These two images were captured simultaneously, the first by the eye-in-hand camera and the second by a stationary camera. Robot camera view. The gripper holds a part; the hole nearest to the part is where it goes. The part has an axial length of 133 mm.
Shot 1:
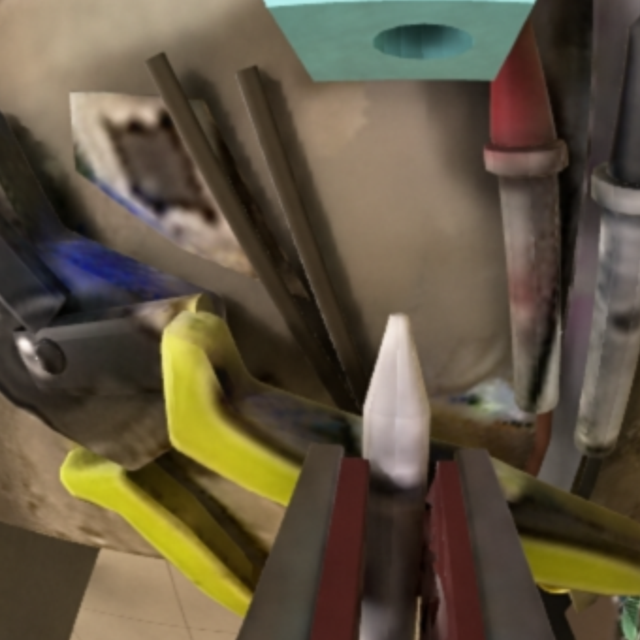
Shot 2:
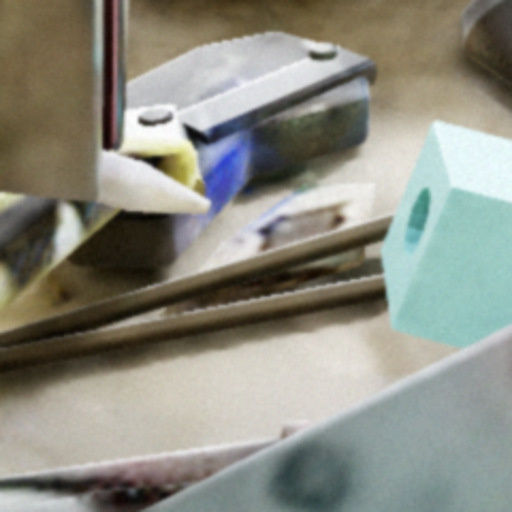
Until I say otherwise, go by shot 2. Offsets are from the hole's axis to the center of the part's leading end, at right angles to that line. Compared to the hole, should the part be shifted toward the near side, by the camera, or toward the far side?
Toward the near side, 5 mm.
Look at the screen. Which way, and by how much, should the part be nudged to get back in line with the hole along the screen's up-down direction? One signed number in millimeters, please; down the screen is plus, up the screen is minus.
-6 mm
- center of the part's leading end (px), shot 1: (398,313)
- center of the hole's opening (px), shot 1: (423,43)
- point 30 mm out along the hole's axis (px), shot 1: (424,359)
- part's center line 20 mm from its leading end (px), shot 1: (394,483)
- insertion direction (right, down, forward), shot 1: [0.01, -1.00, 0.02]
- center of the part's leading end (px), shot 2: (209,208)
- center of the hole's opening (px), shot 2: (417,221)
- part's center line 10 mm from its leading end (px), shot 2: (140,187)
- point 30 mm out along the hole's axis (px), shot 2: (198,163)
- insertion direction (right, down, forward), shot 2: [0.96, 0.26, -0.03]
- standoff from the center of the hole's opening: 2.7 cm
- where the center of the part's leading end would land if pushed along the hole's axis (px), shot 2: (396,258)
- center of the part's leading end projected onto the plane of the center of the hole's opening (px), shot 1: (398,67)
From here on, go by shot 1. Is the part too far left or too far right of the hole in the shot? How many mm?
Left, 3 mm
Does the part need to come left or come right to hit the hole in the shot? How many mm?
Right, 3 mm
